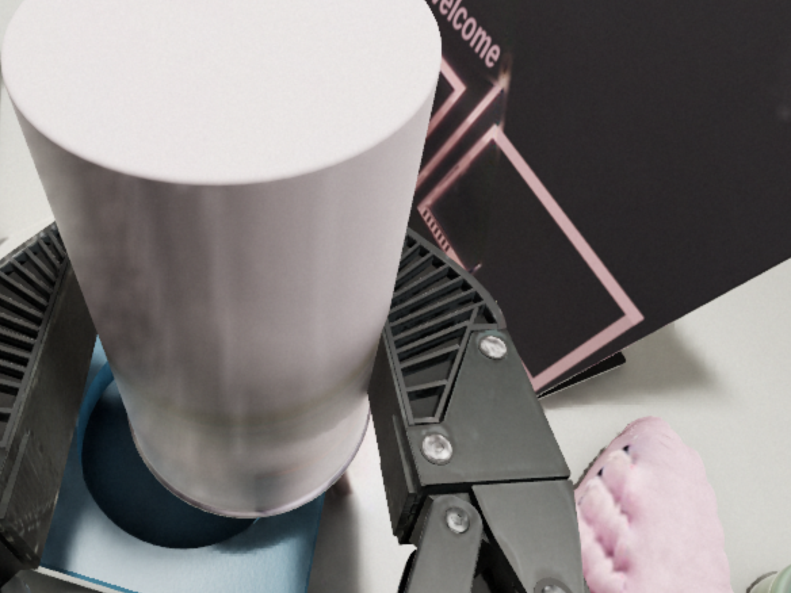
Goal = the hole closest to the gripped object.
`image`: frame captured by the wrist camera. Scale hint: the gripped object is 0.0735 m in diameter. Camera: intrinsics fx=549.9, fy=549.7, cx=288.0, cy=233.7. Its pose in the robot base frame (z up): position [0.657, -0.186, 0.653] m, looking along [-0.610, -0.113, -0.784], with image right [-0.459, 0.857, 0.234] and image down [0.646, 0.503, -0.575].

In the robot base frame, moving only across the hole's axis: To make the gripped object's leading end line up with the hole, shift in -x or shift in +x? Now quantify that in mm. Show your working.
Move right ≈ -12.8 mm, along [-0.18, 0.98, 0.00]
Move away from the camera ≈ -6.3 mm, along [-0.98, -0.18, 0.00]
x: -12.8 × -0.18 + -6.3 × -0.98 = 8.5 mm
=> +x, 8.5 mm
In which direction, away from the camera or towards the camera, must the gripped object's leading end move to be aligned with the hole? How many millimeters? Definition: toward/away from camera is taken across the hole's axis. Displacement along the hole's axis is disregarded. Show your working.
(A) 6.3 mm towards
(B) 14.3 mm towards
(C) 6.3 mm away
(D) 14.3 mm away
Bottom at (250, 383), hole at (191, 423)
Gap along the axis ≈ 36.3 mm
Pushed straight in, it lands at (231, 420)
Its miss has a component of 18.2 px away from the camera
Scale that way ≈ 2.9 px/mm
Offset = 18.2 / 2.9 = 6.3 mm
=> A
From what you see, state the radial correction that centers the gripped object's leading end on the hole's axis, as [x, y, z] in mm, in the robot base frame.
[8.5, -11.4, 0.0]
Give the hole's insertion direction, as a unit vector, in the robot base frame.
[0.00, 0.00, -1.00]
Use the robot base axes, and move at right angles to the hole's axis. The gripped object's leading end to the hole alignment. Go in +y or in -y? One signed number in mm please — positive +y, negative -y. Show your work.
Move right ≈ -12.8 mm, along [-0.18, 0.98, 0.00]
Move away from the camera ≈ -6.3 mm, along [-0.98, -0.18, 0.00]
y: -12.8 × 0.98 + -6.3 × -0.18 = -11.4 mm
=> -11.4
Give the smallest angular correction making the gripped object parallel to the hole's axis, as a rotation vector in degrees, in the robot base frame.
[-11, -5, 0]
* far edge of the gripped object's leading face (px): (286, 283)
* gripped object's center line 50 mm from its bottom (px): (243, 299)
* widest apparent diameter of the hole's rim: 226 px
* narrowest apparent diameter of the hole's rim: 216 px
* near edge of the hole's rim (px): (140, 541)
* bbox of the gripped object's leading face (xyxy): [129, 279, 370, 519]
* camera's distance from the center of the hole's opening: 20.4 cm
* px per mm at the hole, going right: 2.9
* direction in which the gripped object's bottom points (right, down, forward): [-0.02, 0.60, 0.80]
